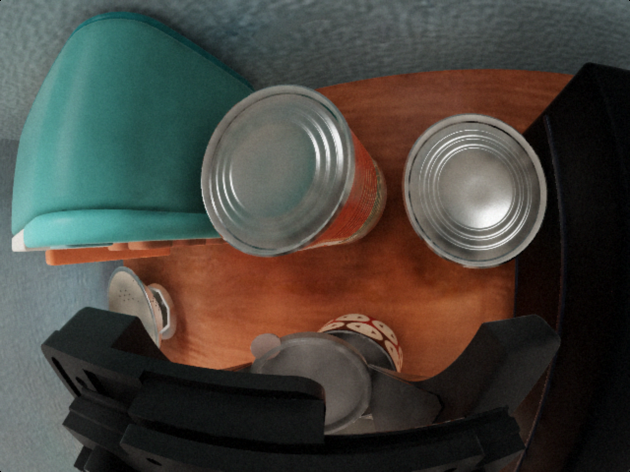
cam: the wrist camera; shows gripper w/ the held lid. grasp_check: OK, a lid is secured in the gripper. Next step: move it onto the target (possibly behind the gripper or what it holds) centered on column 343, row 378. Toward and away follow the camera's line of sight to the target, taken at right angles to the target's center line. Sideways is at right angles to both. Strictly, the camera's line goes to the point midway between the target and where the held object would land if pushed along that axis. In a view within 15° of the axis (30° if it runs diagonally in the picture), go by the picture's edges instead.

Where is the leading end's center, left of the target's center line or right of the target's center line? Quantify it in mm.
Left, 13.7 mm

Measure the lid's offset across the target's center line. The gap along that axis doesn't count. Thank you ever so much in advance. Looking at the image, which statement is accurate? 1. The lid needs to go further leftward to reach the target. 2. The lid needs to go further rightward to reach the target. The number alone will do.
2

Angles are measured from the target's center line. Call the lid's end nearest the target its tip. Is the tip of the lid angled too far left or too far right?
Too far left

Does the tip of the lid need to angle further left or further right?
Further right
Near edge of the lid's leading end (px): (338, 336)
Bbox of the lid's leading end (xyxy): [250, 331, 370, 426]
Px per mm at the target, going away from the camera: 1.4
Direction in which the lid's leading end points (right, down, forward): [0.01, -0.05, 1.00]
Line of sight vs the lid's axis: 34°
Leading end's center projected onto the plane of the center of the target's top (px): (320, 371)
